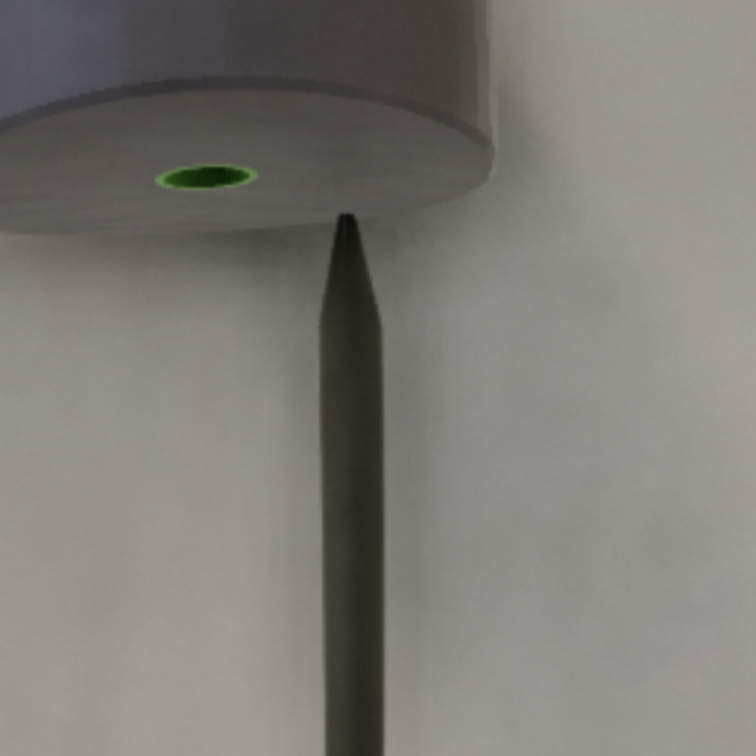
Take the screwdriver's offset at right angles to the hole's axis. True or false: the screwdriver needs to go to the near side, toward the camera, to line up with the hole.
True

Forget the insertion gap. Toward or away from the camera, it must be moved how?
Toward the camera

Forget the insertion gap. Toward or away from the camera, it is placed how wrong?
Too far away from the camera

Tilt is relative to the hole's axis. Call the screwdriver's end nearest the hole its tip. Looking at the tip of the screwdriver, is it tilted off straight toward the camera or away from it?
Away

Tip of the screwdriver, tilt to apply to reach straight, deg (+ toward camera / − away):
6°

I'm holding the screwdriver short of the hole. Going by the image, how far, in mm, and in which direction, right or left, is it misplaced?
8.2 mm, right

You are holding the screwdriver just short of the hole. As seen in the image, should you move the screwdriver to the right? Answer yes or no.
No

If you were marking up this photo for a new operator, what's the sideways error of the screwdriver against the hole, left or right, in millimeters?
Right, 8.2 mm
